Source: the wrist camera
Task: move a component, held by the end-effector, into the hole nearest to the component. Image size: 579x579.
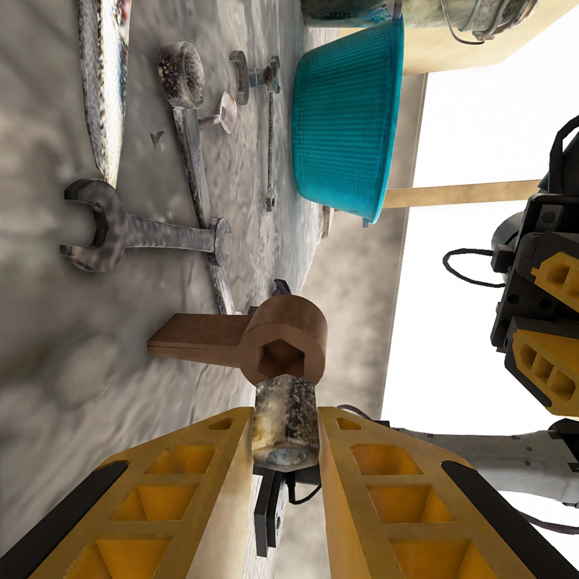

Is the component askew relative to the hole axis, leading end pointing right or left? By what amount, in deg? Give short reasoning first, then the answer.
Leading end at (285, 393)
10 mm back along its center line: (285, 424)
If it were straight, that would be at (279, 418)
The difference has a component of 7.6 px right
At about 3.59 px/mm, that's 7.6 / 3.59 = 2.1 mm
Its rear end leans asin(2.1 / 10) = 12° that way, so its leading end points left
Answer: Left, 12 deg
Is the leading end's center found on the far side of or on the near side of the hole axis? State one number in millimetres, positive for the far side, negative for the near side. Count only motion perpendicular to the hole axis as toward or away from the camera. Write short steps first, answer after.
Leading end at (285, 393), hole at (279, 361)
Gap along the axis ≈ 20.2 mm
Pushed straight in, it lands at (294, 354)
Its miss has a component of 11.5 px to the near side
Scale that way ≈ 2.19 px/mm
Offset = 11.5 / 2.19 = 5.3 mm
Answer: -5.3
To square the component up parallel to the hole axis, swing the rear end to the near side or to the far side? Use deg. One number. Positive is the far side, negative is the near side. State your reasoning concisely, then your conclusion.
Leading end at (285, 393)
10 mm back along its center line: (285, 424)
If it were straight, that would be at (279, 418)
The difference has a component of 5.9 px to the far side
At about 2.59 px/mm, that's 5.9 / 2.59 = 2.3 mm
Its rear end leans asin(2.3 / 10) = 13° that way, so its leading end points to the near side
Answer: -13
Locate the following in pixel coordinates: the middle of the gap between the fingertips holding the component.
(284, 420)
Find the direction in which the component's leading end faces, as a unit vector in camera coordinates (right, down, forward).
[-0.01, -0.63, 0.77]
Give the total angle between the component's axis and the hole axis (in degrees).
18 deg
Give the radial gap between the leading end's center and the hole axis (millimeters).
6.9 mm
